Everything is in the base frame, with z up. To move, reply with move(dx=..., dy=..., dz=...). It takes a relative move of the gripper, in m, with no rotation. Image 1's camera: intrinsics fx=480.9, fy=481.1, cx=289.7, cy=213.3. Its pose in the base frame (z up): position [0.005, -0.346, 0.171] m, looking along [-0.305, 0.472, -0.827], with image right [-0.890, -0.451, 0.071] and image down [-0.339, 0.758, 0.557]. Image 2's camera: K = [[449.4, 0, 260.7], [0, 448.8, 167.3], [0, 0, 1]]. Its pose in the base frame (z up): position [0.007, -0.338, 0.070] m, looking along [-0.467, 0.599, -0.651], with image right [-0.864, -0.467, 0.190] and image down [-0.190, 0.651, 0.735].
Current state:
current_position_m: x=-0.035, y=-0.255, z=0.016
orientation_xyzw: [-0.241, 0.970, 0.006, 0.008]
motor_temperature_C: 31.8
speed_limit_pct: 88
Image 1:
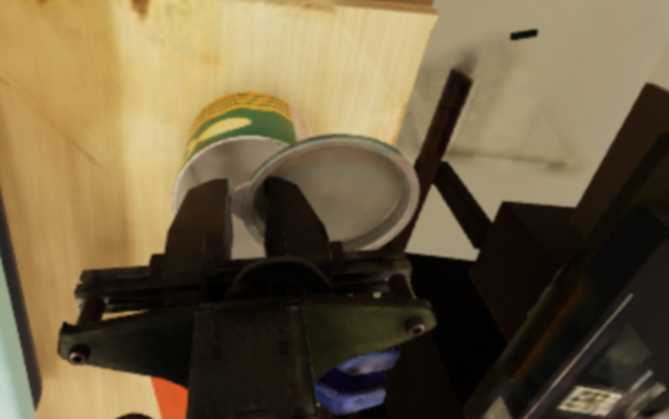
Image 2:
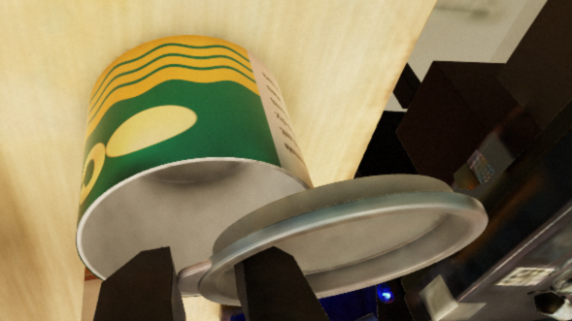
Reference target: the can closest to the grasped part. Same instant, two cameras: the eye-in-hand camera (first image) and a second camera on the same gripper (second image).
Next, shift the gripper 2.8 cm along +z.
move(dx=0.000, dy=0.000, dz=0.028)
